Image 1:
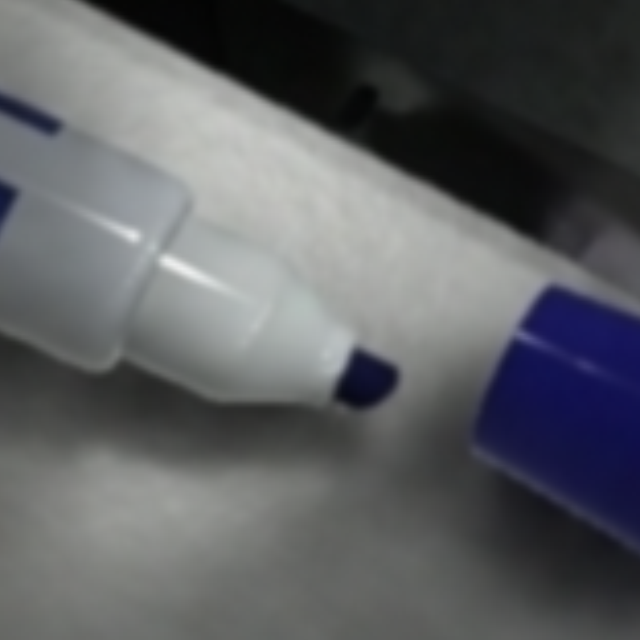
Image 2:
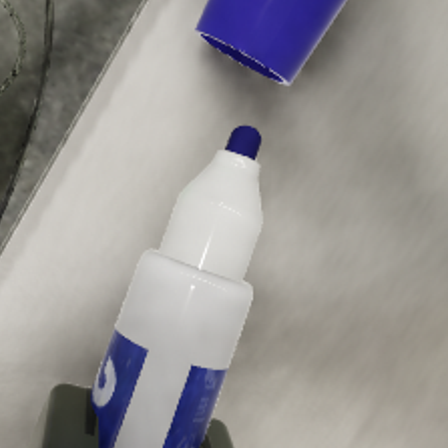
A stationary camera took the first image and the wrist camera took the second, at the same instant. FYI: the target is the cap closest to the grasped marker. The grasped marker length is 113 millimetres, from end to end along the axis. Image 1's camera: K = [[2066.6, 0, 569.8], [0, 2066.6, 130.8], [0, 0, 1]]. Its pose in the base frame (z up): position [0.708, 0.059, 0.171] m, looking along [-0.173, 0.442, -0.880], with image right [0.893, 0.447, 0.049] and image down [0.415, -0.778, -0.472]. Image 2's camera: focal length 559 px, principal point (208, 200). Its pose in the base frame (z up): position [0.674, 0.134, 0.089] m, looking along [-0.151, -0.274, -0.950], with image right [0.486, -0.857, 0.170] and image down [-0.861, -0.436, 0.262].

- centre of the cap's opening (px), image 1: (512, 366)
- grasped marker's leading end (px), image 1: (394, 389)
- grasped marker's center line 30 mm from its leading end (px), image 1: (63, 232)
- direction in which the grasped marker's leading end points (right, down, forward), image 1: [0.89, 0.44, 0.10]
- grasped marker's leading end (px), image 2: (250, 127)
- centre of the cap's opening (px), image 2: (242, 58)
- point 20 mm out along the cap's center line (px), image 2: (174, 181)
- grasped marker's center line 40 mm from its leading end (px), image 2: (156, 388)
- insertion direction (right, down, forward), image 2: [0.49, -0.86, -0.15]
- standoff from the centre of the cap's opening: 7.8 mm
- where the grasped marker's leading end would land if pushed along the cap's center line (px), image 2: (277, 80)
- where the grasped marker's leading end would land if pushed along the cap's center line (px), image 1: (477, 430)
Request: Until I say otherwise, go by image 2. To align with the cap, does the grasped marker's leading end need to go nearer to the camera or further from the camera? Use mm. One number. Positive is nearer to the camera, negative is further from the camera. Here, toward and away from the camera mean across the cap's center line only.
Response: 2.0
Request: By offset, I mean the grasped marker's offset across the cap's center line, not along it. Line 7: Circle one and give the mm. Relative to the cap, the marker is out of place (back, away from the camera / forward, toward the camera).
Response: Back, away from the camera, 2.0 mm
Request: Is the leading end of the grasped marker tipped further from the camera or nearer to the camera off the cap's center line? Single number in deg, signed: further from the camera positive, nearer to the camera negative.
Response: 13
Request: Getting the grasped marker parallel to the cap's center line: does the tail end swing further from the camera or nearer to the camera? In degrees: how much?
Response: further, 13°
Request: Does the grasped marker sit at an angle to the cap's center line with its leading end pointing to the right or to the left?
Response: left
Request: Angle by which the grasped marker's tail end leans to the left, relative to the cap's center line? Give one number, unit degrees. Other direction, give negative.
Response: -9
